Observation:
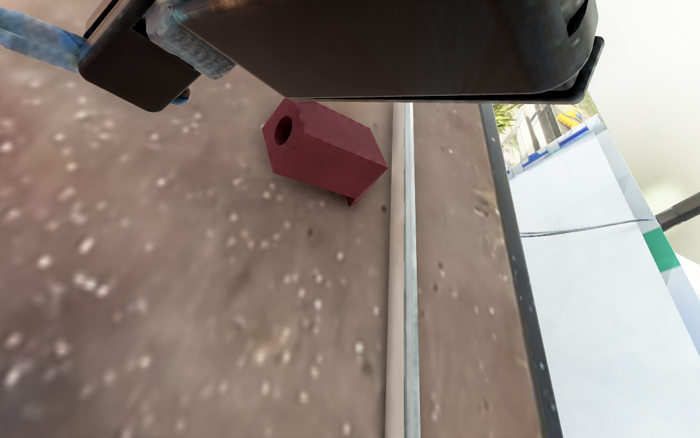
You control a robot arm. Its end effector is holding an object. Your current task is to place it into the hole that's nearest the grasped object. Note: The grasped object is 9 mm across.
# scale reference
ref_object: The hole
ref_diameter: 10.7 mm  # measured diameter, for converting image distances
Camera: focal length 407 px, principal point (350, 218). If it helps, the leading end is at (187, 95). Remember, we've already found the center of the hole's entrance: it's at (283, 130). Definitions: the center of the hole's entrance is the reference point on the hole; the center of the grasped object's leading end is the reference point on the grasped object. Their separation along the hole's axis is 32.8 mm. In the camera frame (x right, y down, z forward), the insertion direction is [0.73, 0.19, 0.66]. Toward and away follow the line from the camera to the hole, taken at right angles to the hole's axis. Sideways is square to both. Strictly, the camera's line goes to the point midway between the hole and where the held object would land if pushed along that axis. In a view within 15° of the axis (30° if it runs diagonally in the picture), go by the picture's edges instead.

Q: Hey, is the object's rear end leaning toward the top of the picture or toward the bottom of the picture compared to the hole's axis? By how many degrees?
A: 1° down
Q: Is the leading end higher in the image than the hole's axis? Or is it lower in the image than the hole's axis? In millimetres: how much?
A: 1 mm lower
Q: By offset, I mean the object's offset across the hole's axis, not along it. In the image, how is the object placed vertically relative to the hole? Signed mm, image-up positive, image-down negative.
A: -1 mm
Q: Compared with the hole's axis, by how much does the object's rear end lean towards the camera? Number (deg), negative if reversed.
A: 0
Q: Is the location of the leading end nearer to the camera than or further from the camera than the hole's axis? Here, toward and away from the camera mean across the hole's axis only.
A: Further
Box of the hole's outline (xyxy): [274, 115, 292, 145]
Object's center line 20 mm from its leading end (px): (111, 67)
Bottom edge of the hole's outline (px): (277, 145)
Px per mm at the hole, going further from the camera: 1.4
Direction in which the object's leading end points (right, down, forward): [0.74, 0.18, 0.65]
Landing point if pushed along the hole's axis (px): (279, 132)
